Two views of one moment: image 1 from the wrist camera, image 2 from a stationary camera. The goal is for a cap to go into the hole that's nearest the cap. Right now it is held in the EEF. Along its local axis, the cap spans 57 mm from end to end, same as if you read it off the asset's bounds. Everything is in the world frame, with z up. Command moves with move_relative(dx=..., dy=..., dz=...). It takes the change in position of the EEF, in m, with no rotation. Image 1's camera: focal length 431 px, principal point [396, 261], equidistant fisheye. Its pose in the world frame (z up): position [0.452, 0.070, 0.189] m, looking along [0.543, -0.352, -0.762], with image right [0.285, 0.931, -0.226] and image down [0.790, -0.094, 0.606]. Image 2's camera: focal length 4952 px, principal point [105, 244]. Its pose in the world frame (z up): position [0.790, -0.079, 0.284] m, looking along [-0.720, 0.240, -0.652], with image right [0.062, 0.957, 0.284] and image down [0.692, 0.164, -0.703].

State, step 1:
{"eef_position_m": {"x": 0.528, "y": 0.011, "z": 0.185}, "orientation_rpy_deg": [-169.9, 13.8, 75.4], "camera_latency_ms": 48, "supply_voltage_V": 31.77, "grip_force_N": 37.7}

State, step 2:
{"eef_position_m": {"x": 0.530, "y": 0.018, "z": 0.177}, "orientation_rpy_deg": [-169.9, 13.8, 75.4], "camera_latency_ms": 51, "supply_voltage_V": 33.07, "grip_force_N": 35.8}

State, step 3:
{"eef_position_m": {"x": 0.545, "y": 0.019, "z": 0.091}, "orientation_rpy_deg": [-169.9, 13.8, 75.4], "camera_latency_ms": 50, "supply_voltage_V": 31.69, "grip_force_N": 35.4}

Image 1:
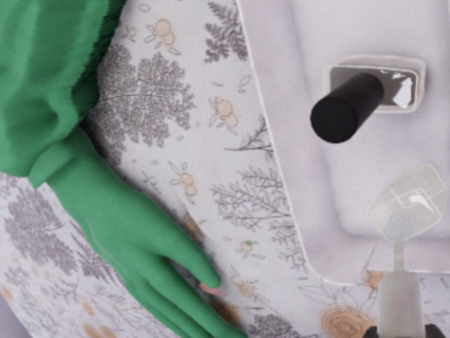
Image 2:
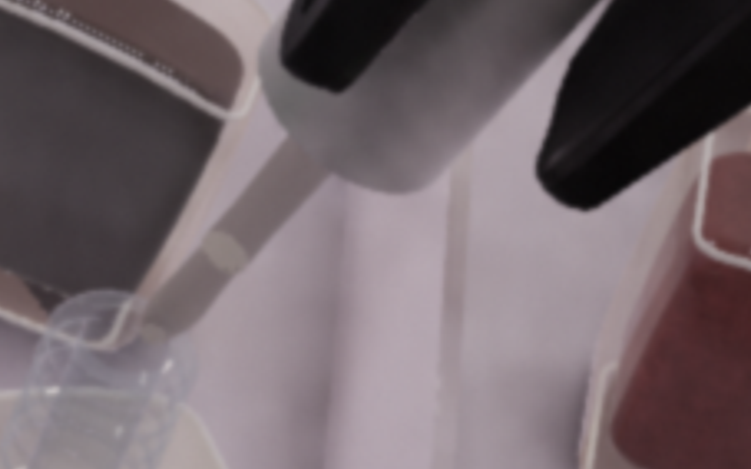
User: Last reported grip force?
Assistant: 35.4 N
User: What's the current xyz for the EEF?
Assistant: {"x": 0.545, "y": 0.019, "z": 0.091}
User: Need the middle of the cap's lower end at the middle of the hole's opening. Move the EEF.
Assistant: move_relative(dx=-0.001, dy=-0.001, dz=-0.002)
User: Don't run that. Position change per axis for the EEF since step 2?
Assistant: {"x": 0.015, "y": 0.001, "z": -0.086}
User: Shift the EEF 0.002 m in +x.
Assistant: move_relative(dx=0.002, dy=0.000, dz=0.000)
